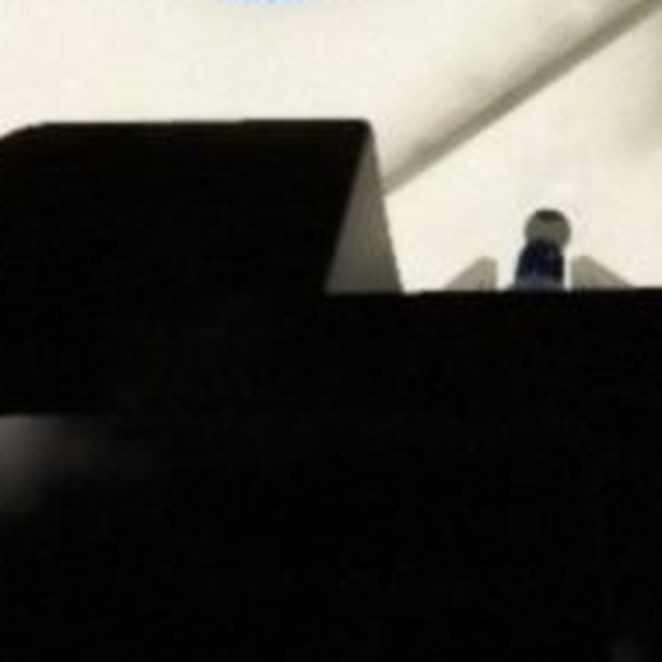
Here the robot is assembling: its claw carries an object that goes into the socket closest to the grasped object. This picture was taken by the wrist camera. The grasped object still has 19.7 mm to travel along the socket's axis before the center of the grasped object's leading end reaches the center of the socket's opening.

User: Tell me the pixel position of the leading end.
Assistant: [541, 262]

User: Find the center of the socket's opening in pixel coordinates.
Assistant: [547, 231]

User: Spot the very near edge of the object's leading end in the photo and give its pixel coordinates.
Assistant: [543, 237]

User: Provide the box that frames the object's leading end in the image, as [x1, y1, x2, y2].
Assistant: [516, 237, 565, 286]

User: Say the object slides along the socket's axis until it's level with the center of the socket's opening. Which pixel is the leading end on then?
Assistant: [545, 210]

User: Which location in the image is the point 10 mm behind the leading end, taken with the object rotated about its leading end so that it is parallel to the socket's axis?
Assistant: [538, 292]

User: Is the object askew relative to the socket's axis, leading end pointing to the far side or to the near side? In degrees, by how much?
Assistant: 5° to the far side

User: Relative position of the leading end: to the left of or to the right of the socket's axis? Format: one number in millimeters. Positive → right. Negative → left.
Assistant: -0.7

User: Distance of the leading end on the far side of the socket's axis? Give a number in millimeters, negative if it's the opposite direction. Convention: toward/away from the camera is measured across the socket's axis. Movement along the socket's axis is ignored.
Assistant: -4.0
